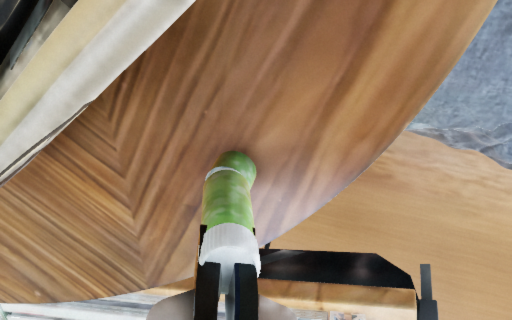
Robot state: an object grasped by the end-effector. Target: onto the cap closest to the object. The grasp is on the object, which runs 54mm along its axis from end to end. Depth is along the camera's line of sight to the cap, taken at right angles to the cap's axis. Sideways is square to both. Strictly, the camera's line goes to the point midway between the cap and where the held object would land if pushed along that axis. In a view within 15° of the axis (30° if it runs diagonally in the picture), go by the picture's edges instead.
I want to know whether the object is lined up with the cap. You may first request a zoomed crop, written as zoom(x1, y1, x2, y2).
zoom(100, 100, 300, 300)
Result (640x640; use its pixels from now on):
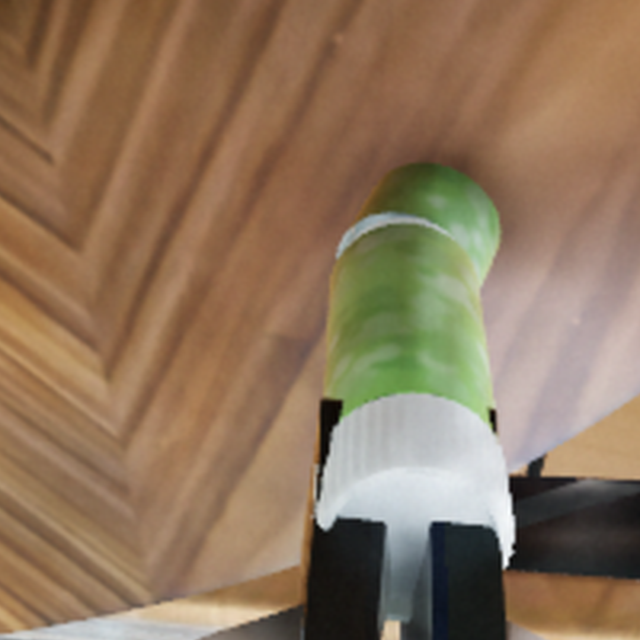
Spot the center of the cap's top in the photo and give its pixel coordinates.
(416, 254)
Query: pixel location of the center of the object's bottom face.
(403, 272)
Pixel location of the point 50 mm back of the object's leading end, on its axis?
(407, 520)
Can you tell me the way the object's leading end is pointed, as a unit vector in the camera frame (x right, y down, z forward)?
[-0.06, -0.42, 0.90]
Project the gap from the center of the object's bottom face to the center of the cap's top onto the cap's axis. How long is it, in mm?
4 mm
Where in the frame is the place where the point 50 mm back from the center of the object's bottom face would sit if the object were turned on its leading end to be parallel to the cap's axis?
(254, 554)
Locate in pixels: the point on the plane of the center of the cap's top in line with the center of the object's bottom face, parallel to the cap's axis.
(411, 257)
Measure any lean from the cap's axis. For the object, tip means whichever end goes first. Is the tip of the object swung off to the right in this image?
No.
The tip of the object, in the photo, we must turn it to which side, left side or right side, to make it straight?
right
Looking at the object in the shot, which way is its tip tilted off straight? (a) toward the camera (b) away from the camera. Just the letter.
b
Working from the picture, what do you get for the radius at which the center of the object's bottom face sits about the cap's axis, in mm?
1 mm
